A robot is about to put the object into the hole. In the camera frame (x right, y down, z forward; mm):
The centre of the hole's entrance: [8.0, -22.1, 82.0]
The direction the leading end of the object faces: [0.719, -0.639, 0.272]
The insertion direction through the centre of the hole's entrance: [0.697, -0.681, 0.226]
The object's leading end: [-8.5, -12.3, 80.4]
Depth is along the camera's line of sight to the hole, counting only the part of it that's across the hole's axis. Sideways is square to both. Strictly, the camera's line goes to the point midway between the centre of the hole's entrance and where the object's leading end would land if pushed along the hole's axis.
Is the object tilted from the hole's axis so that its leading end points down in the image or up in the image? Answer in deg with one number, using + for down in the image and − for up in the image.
3

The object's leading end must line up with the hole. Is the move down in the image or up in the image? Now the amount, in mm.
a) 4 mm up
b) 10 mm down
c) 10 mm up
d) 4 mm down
d

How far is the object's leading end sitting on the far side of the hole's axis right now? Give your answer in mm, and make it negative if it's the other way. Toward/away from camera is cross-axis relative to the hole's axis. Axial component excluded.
3

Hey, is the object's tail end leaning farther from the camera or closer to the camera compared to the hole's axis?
closer
